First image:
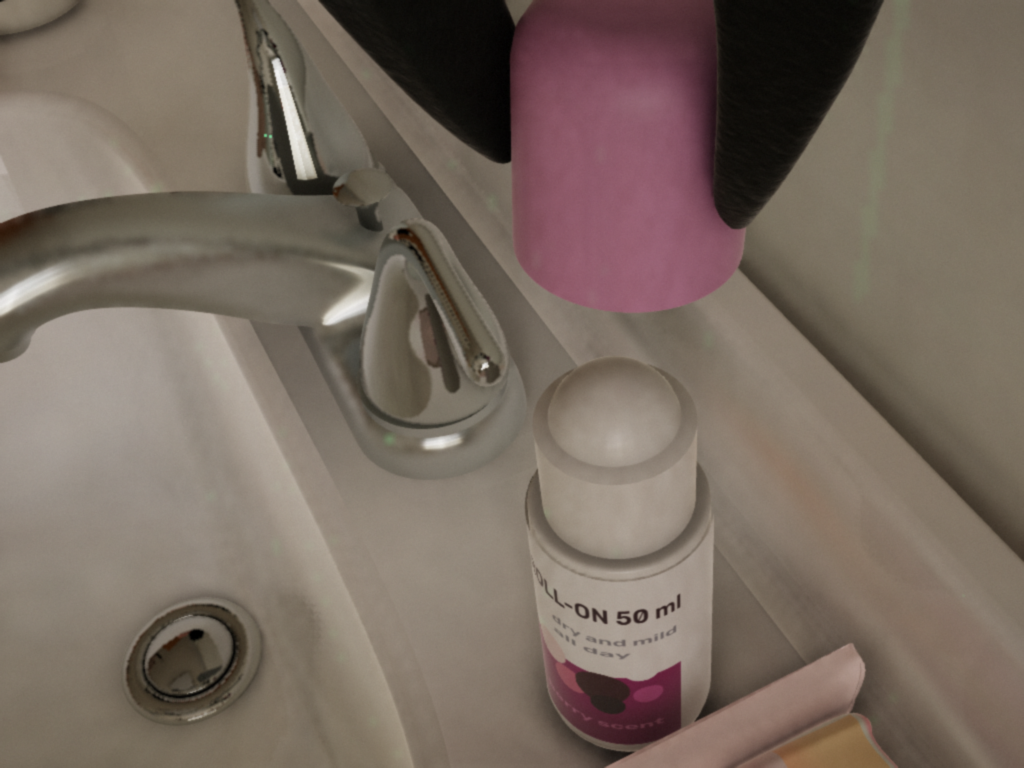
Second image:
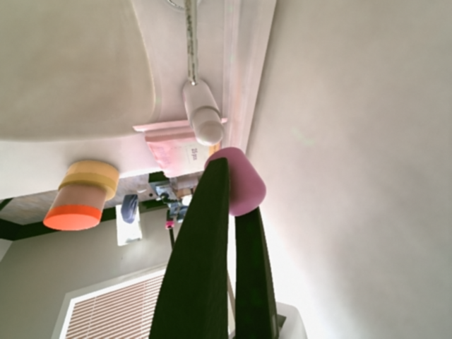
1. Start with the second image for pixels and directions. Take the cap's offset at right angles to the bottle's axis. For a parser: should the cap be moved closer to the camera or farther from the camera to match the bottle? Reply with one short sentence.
It should be moved closer to the camera.
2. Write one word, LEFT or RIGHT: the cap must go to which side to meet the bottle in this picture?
LEFT
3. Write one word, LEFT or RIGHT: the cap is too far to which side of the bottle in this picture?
RIGHT
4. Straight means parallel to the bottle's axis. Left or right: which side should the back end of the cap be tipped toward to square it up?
Left
